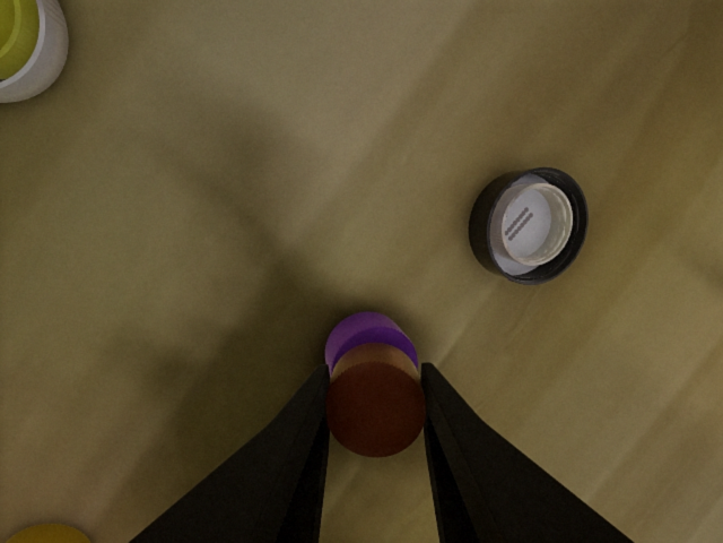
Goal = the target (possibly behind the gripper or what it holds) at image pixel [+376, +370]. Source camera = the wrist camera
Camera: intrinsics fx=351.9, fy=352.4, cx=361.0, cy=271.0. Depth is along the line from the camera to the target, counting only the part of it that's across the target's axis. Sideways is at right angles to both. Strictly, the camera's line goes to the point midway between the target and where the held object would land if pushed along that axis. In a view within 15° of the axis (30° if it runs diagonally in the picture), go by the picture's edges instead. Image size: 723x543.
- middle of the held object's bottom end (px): (375, 385)
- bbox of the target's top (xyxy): [331, 327, 418, 410]
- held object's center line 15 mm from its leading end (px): (375, 408)
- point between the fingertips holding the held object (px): (375, 378)
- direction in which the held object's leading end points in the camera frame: [0.04, -0.13, 0.99]
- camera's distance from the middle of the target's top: 12.7 cm
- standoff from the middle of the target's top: 5.7 mm
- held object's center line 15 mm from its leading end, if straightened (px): (388, 411)
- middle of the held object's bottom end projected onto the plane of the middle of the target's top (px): (370, 376)
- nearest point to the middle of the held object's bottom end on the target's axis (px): (380, 378)
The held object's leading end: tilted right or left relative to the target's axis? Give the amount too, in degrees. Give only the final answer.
right, 12 degrees
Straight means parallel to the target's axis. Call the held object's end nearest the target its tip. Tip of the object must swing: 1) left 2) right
1
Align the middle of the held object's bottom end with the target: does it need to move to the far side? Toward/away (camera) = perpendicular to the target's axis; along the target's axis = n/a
no
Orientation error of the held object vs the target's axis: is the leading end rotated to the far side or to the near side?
far side
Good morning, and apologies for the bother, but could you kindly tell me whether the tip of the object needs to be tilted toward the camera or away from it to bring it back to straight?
Toward
